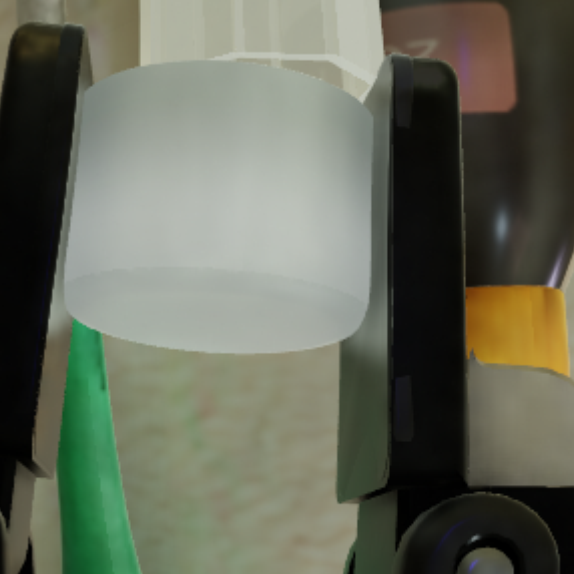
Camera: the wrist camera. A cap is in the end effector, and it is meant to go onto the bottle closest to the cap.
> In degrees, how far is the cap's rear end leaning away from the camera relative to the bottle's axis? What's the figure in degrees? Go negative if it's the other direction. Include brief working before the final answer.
Leading end at x=224, y=129
10 mm back along its center line: x=218, y=228
If it were straight, that would be at x=228, y=231
The difference has a component of 2.6 px closer to the camera
At about 2.35 px/mm, that's 2.6 / 2.35 = 1.1 mm
Its rear end leans asin(1.1 / 10) = 6° that way, so its leading end points farther from the camera
Final answer: -6

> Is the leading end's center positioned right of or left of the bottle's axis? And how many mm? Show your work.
Leading end at x=224, y=129, bottle at x=261, y=96
Gap along the axis ≈ 2.6 mm
Pushed straight on, it lands at x=223, y=103
Its miss has a component of 38.3 px left
Scale that way ≈ 10.49 px/mm
Offset = 38.3 / 10.49 = 3.7 mm
Final answer: 3.7 mm left

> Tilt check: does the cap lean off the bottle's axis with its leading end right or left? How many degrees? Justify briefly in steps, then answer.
Leading end at x=224, y=129
10 mm back along its center line: x=218, y=228
If it were straight, that would be at x=228, y=231
The difference has a component of 9.4 px left
At about 10.91 px/mm, that's 9.4 / 10.91 = 0.9 mm
Its rear end leans asin(0.9 / 10) = 5° that way, so its leading end points right
Final answer: 5° right

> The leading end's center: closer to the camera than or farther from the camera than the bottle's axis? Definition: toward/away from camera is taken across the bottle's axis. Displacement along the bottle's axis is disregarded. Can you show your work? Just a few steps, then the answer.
Leading end at x=224, y=129, bottle at x=261, y=96
Gap along the axis ≈ 2.6 mm
Pushed straight on, it lands at x=223, y=103
Its miss has a component of 5.3 px farther from the camera
Scale that way ≈ 3.46 px/mm
Offset = 5.3 / 3.46 = 1.5 mm
Final answer: farther
